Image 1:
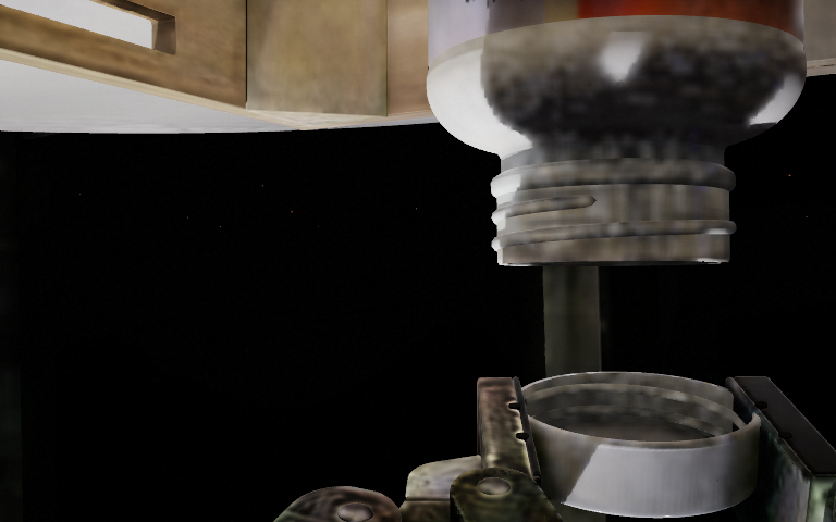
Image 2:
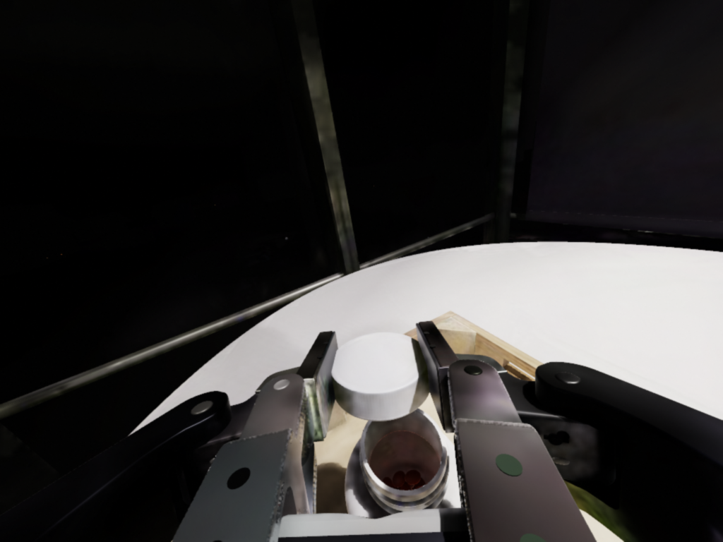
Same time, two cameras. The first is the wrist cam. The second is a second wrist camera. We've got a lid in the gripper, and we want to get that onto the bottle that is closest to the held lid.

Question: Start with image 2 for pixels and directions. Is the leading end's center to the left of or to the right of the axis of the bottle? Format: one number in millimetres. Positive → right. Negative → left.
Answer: -5.1

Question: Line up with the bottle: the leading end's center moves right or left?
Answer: Right

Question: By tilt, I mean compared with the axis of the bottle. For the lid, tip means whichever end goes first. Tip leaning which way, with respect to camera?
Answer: Toward the camera.

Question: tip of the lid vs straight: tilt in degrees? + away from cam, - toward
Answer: -10°

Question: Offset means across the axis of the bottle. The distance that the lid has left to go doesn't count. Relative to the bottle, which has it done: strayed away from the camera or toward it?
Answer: away

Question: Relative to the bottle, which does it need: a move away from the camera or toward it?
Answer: toward
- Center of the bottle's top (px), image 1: [611, 263]
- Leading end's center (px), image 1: [632, 402]
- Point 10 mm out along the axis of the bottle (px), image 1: [611, 329]
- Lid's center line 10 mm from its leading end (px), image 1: [631, 461]
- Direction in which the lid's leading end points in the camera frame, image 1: [-0.01, -0.99, -0.15]
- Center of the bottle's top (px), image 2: [401, 442]
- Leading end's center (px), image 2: [381, 380]
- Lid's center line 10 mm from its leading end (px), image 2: [378, 359]
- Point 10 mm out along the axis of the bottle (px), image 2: [400, 426]
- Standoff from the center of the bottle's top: 22.7 mm
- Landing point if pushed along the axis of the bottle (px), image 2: [386, 416]
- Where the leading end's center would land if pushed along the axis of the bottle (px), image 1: [631, 265]

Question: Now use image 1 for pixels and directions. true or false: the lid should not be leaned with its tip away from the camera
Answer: false

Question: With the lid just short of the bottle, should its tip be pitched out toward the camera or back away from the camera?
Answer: Back away from the camera
